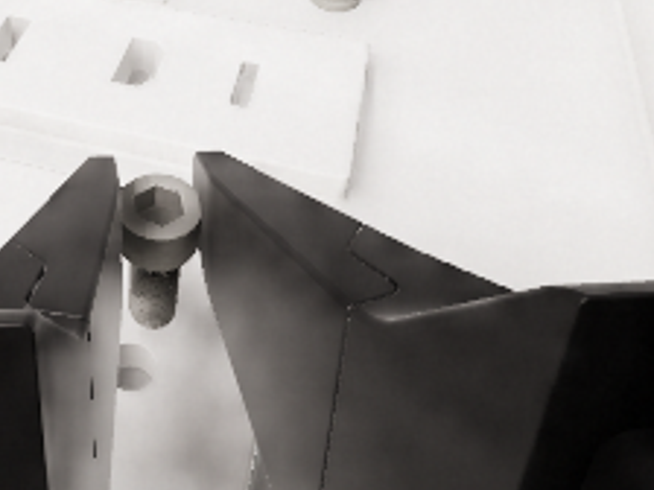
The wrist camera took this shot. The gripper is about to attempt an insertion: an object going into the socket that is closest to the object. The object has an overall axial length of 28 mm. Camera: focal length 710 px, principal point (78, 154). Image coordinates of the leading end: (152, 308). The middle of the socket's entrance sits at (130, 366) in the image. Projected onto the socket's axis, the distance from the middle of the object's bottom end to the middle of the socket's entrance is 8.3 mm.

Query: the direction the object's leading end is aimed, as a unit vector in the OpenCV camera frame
[0.04, 0.69, 0.72]

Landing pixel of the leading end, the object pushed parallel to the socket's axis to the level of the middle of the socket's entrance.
(151, 331)

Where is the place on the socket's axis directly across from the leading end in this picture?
(130, 343)

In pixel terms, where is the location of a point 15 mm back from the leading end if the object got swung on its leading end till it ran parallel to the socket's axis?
(153, 258)

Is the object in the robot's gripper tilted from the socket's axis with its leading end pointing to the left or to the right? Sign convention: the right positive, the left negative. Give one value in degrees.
-1

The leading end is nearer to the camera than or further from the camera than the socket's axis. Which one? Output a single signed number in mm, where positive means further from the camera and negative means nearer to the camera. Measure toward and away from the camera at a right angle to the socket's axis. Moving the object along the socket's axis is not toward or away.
7

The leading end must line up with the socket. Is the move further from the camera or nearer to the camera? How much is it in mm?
7 mm nearer

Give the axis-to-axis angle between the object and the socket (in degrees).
1
